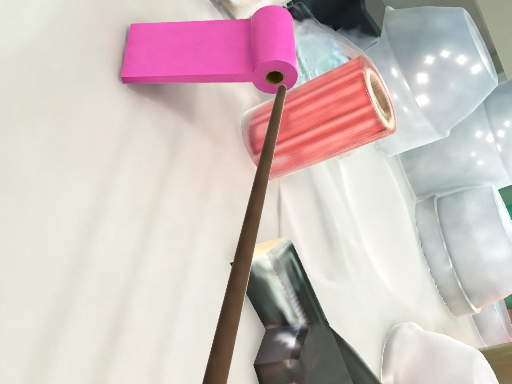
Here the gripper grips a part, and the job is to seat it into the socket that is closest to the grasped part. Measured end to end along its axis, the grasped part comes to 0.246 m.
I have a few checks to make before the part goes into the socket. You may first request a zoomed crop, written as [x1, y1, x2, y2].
[230, 50, 330, 150]
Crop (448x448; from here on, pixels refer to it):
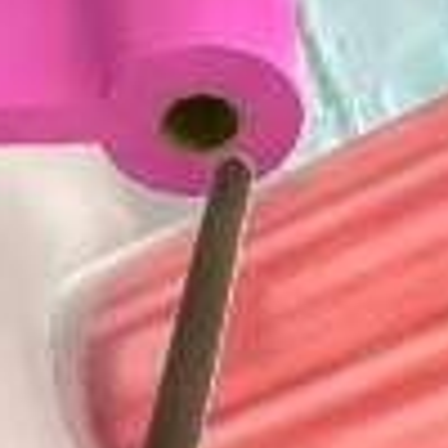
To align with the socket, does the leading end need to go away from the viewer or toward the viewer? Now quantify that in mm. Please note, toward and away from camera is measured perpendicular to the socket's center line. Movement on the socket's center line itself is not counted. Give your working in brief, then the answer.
Leading end at [236, 166], socket at [200, 123]
Gap along the axis ≈ 8.2 mm
Pushed straight in, it lands at [232, 108]
Its miss has a component of 13.2 px toward the viewer
Scale that way ≈ 7.23 px/mm
Offset = 13.2 / 7.23 = 1.8 mm
So: away, 1.8 mm
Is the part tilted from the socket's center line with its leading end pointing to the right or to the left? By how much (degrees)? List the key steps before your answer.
Leading end at [236, 166]
30 mm back along its center line: [190, 368]
If it were straight, that would be at [252, 400]
The difference has a component of 60.0 px to the left
At about 10.9 px/mm, that's 60.0 / 10.9 = 5.5 mm
Its tail end leans asin(5.5 / 30) = 11° that way, so its leading end points to the right
So: right, 11 degrees
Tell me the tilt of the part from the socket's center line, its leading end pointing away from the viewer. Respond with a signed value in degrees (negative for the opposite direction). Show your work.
If it were straight, the part would be seen about 45° from end-on
It's seen about 38° from end-on
Its tail end leans 45 - 38 = 7° toward the viewer, so its leading end points away from the viewer
So: 7
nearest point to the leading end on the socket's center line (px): [203, 181]
